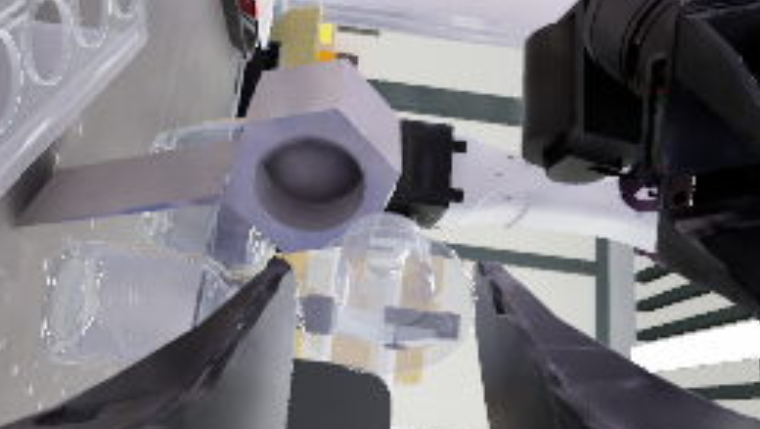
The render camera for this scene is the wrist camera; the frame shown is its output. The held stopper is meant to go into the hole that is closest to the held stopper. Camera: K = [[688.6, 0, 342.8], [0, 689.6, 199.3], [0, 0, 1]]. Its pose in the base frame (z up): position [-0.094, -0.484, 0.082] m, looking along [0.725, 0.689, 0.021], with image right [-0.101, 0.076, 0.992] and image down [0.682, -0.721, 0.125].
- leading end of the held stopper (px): (384,247)
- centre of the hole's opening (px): (309,186)
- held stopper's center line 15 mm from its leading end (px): (384,289)
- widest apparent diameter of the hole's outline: 112 px
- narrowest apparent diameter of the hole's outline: 95 px
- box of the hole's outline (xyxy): [253, 136, 365, 231]
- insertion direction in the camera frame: [0.05, -0.54, 0.84]
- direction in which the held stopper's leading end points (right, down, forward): [0.04, -0.55, 0.83]
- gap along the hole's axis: 13 mm
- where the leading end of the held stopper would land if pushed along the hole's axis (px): (384,215)
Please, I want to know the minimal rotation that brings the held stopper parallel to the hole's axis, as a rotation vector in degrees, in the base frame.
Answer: [1, 0, 0]
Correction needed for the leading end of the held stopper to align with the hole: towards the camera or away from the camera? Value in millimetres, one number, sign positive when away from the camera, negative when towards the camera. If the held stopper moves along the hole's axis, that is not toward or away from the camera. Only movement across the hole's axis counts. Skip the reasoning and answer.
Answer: -7
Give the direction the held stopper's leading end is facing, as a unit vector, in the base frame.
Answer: [0.22, 0.97, -0.01]
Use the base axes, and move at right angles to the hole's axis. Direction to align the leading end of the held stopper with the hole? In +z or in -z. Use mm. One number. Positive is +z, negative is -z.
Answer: -20
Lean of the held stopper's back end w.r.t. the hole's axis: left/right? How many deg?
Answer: 1 deg right
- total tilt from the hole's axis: 1 deg
